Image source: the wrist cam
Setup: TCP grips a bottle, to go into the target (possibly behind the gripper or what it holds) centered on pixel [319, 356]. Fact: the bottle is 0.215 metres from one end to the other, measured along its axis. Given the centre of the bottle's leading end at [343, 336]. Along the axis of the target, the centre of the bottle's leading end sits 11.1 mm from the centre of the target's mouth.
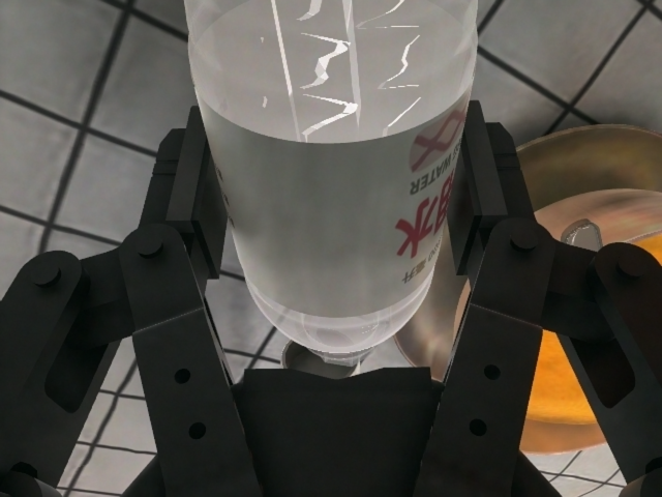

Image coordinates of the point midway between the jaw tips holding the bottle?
[335, 139]

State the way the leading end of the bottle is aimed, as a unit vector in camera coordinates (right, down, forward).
[0.03, 0.63, 0.78]

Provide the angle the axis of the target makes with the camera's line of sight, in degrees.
41

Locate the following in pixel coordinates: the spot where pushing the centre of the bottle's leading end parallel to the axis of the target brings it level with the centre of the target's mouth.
[344, 356]

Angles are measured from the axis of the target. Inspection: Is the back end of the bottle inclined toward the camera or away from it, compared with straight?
The back end is inclined 13° toward the camera.

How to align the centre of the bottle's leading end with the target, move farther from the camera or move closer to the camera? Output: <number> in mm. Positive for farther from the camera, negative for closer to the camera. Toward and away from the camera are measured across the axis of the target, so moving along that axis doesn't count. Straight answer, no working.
0

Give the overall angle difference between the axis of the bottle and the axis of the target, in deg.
13
